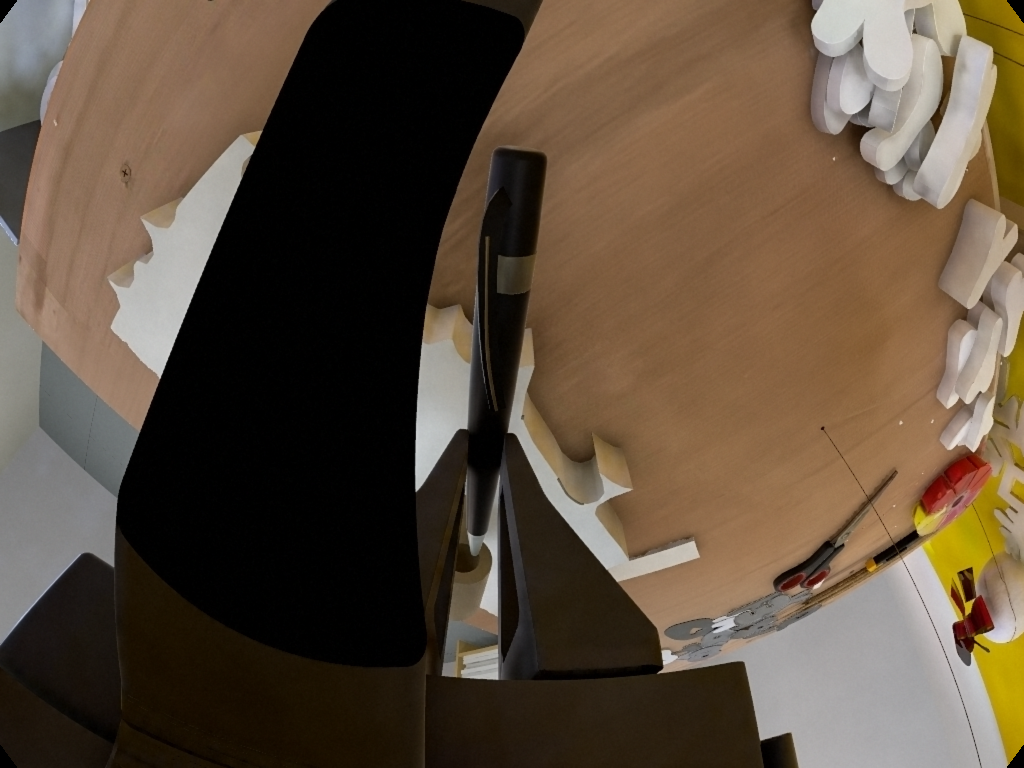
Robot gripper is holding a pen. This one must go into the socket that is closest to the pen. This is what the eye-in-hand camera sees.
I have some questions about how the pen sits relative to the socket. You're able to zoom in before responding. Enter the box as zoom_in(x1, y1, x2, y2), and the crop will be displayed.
zoom_in(410, 490, 520, 600)
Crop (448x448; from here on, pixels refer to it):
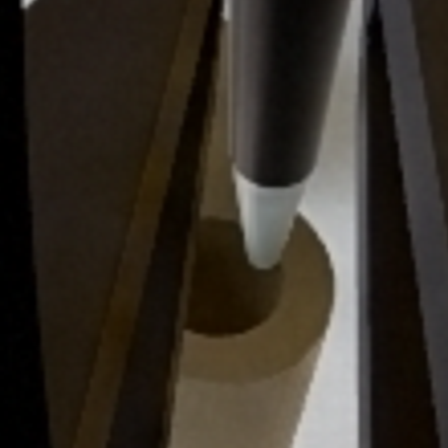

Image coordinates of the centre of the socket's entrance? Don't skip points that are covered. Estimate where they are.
(214, 275)

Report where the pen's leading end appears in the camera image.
(263, 260)

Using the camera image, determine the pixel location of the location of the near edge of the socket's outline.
(201, 335)

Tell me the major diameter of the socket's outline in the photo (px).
142

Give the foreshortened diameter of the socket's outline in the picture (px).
118

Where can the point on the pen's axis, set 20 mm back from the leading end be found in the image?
(273, 153)

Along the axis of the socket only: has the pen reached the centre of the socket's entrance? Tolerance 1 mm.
yes

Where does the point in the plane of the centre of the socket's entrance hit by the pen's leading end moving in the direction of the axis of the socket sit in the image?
(262, 262)

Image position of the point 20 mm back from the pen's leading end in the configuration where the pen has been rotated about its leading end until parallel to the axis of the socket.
(287, 151)

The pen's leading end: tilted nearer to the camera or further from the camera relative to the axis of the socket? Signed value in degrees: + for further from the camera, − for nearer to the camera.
1

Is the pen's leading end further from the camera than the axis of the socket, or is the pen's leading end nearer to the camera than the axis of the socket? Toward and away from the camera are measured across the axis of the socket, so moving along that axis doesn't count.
further
